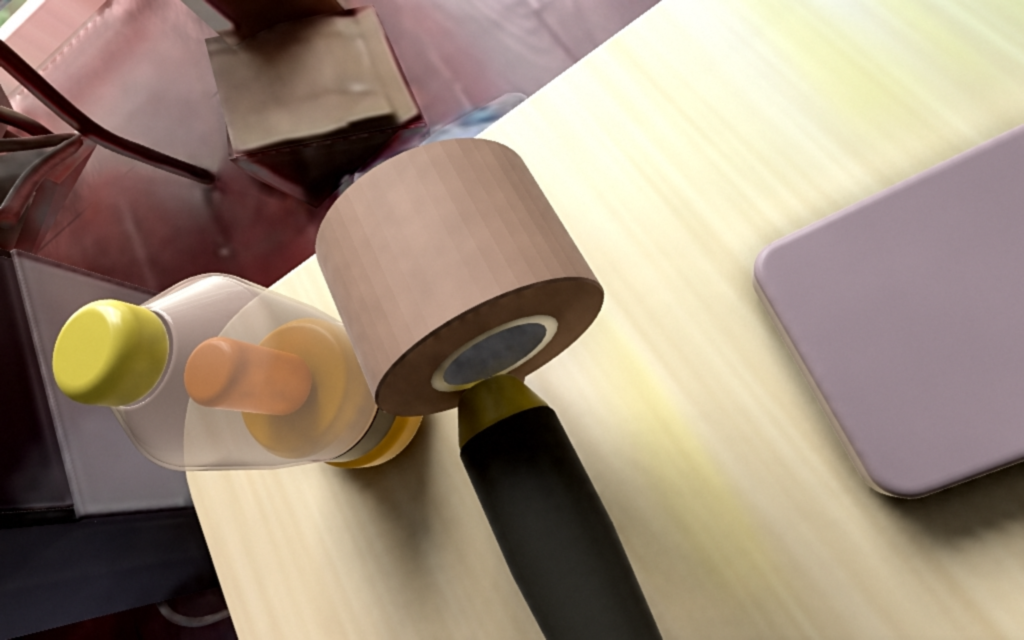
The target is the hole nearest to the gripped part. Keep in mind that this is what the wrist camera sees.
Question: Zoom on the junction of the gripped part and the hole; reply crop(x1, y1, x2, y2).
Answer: crop(280, 200, 720, 640)
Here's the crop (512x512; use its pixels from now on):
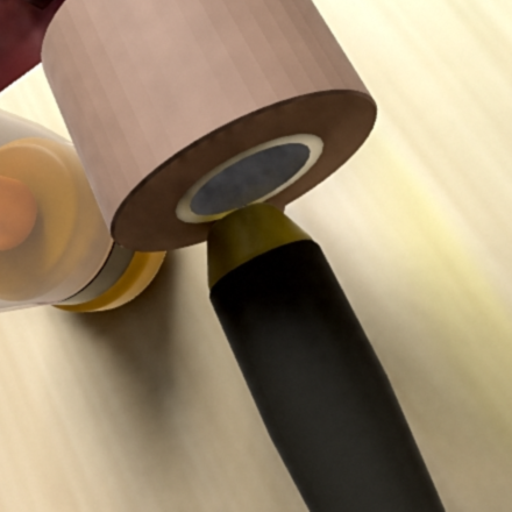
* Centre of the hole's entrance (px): (251, 180)
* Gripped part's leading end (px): (237, 213)
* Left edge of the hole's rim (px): (191, 211)
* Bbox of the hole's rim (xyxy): [189, 143, 310, 215]
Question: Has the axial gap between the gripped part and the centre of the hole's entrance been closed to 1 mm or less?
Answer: Yes
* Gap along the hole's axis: 0.6 mm
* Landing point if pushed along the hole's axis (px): (235, 211)
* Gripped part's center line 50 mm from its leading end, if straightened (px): (362, 466)
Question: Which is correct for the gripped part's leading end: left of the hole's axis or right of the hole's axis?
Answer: Left
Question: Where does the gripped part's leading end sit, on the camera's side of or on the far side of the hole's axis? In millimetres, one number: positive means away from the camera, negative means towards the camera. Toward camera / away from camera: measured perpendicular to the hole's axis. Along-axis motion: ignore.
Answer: 12.3
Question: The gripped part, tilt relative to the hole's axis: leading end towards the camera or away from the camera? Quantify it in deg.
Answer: 0 deg
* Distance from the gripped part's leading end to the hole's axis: 13.3 mm
